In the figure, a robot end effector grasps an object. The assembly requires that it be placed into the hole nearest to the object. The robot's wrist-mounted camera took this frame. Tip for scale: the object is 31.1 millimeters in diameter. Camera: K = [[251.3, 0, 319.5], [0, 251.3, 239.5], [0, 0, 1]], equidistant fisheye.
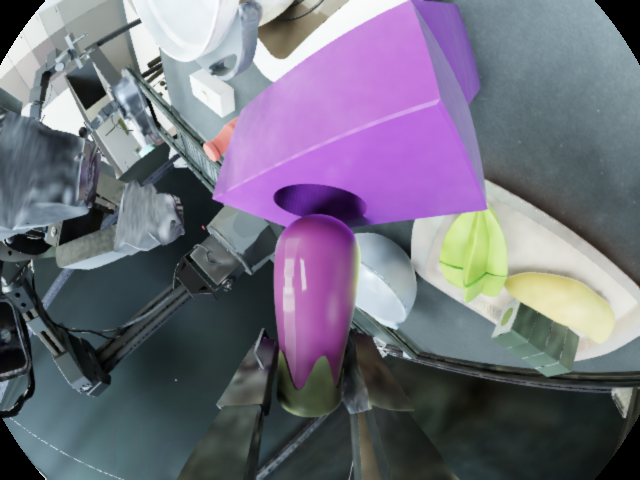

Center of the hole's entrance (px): x=320, y=205
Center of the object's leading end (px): x=319, y=216
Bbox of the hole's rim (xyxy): [273, 183, 367, 221]
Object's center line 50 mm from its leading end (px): x=312, y=351
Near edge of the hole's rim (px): x=322, y=184
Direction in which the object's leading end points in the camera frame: [0.06, -0.97, 0.24]
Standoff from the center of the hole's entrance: 3 mm
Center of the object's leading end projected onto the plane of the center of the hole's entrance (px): x=320, y=209
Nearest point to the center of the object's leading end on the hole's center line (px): x=319, y=212
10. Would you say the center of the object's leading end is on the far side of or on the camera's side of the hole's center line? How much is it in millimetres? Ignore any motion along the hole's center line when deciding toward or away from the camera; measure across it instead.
Far side, 4 mm
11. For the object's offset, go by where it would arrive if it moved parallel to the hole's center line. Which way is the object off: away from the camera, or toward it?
away
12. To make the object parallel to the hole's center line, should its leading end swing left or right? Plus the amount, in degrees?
Right, 4°
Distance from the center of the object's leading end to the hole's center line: 4 mm
